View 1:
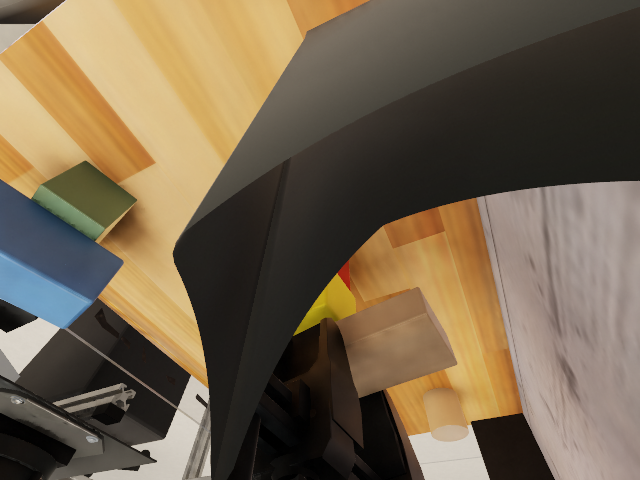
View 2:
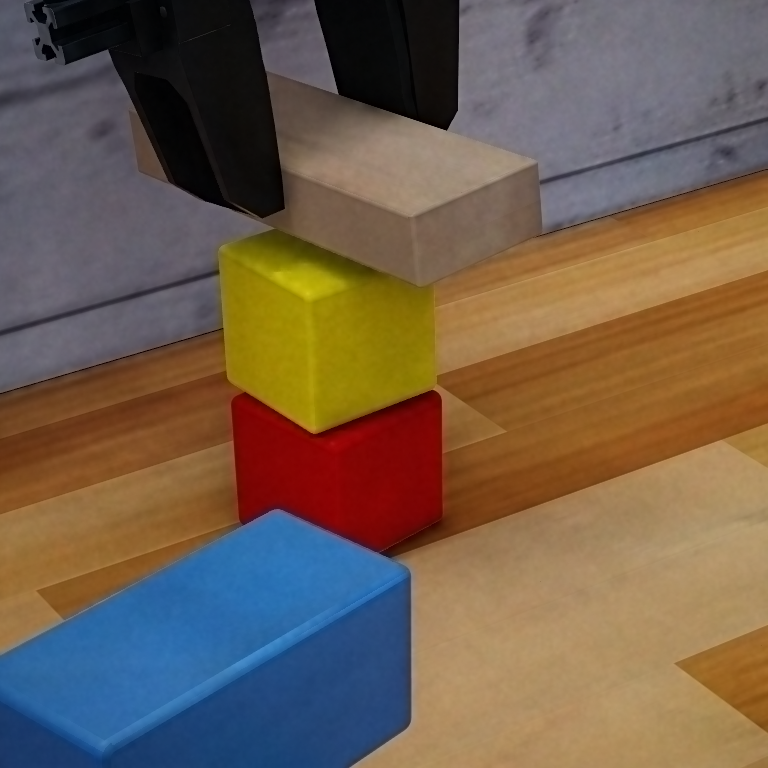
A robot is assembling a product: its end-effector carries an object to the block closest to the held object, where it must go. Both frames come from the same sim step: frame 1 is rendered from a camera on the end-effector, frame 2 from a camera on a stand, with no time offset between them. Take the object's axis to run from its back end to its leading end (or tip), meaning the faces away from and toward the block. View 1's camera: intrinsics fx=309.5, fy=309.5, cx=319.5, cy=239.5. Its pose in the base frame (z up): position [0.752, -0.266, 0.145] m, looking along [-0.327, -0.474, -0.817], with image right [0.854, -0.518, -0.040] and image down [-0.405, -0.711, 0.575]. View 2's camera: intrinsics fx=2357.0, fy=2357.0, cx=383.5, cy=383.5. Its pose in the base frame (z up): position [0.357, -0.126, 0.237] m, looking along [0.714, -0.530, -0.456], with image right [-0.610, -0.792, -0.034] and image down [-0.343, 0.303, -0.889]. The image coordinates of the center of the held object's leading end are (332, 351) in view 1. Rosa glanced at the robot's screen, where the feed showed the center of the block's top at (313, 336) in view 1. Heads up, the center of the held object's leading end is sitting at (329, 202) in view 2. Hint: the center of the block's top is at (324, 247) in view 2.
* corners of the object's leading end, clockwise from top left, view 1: (229, 366), (418, 285), (447, 334), (268, 400)
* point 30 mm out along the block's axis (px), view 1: (308, 406)
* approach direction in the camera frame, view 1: [0.04, -0.57, 0.82]
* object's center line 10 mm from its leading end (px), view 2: (322, 153)
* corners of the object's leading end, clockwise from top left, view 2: (137, 173), (254, 127), (545, 233), (420, 291)
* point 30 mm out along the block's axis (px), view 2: (317, 96)
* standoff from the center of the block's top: 5.6 mm
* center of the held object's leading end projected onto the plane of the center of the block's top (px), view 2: (331, 229)
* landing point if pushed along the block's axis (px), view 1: (332, 340)
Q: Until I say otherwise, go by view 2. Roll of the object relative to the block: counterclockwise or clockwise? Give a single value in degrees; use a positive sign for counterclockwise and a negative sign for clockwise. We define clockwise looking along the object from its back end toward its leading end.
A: 1
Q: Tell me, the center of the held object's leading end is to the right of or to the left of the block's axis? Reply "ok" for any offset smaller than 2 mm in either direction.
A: ok
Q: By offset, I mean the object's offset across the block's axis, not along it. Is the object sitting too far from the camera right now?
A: Yes
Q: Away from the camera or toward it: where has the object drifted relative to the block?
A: Away from it
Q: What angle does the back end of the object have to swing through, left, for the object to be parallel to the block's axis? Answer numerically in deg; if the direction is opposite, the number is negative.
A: -5
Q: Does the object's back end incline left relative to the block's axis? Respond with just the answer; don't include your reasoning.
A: yes
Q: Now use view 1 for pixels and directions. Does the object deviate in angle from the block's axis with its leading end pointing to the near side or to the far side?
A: far side
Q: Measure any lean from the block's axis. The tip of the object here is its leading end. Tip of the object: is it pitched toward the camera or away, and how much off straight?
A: Away, 5°
